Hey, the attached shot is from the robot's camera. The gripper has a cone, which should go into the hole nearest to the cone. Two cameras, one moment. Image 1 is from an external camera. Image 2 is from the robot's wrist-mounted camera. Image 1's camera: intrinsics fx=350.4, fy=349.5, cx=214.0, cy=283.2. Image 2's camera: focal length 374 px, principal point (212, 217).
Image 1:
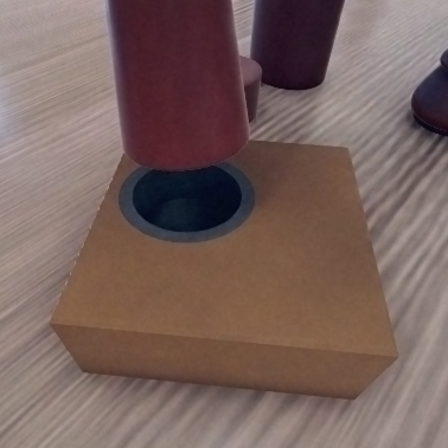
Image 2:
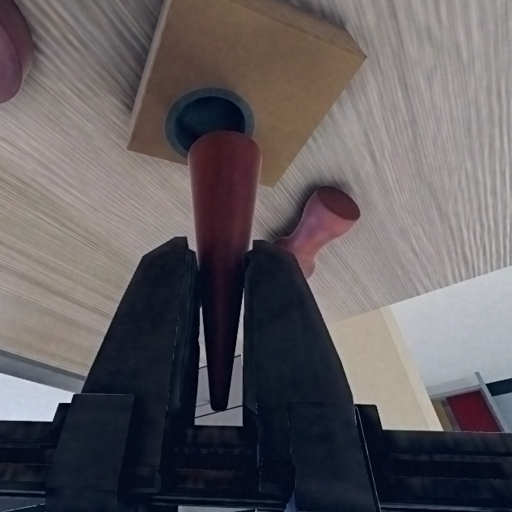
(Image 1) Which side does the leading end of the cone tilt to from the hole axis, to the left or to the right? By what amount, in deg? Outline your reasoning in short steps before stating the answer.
Leading end at (186, 138)
10 mm back along its center line: (178, 80)
If it were straight, that would be at (183, 82)
The difference has a component of 5.2 px to the left
At about 5.95 px/mm, that's 5.2 / 5.95 = 0.9 mm
Its rear end leans asin(0.9 / 10) = 5° that way, so its leading end points to the right
Answer: 5° right

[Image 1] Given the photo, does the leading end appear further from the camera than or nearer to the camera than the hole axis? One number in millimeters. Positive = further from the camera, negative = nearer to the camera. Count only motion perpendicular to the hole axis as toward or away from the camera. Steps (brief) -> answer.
Image 1: leading end at (186, 138), hole at (187, 193)
Image 2: leading end at (224, 158), hole at (209, 128)
Let g be the gap along the axis, d the offset away from image 1's camera, and s the offset to the right in image 1
s ≈ 0.2 mm
In image 1 it looks 10.3 mm out along the axis: 0.78 g + 0.62 d = 10.3
In image 2 it looks 3.6 mm across the axis (right is positive): -0.95 d + 0.32 s = 3.6
Solving: g = 16.2 mm, d = -3.7 mm
Answer: -3.7

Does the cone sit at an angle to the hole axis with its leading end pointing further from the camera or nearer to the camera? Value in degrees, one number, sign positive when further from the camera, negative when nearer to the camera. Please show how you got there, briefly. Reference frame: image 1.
If it were straight, the cone would be seen about 59° from end-on
It's seen about 65° from end-on
Its rear end leans 65 - 59 = 6° further from the camera, so its leading end points nearer to the camera
Answer: -6
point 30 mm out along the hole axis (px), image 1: (181, 47)
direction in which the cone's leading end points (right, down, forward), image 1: [0.07, 0.66, 0.75]
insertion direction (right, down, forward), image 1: [-0.03, 0.60, 0.80]
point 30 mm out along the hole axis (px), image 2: (217, 187)
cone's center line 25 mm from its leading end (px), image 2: (224, 219)
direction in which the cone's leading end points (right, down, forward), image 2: [0.03, -0.79, 0.61]
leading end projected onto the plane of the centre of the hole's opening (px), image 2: (220, 129)
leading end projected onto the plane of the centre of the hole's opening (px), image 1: (188, 204)

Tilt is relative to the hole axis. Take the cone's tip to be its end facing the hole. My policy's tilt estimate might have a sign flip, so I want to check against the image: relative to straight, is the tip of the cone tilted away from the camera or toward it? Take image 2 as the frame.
The tip is tilted toward the camera.

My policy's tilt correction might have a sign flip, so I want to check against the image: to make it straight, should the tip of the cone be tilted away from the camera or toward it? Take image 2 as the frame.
The tip should be tilted away from the camera.

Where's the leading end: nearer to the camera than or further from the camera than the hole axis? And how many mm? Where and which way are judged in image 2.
1.1 mm further

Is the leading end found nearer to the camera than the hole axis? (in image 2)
no
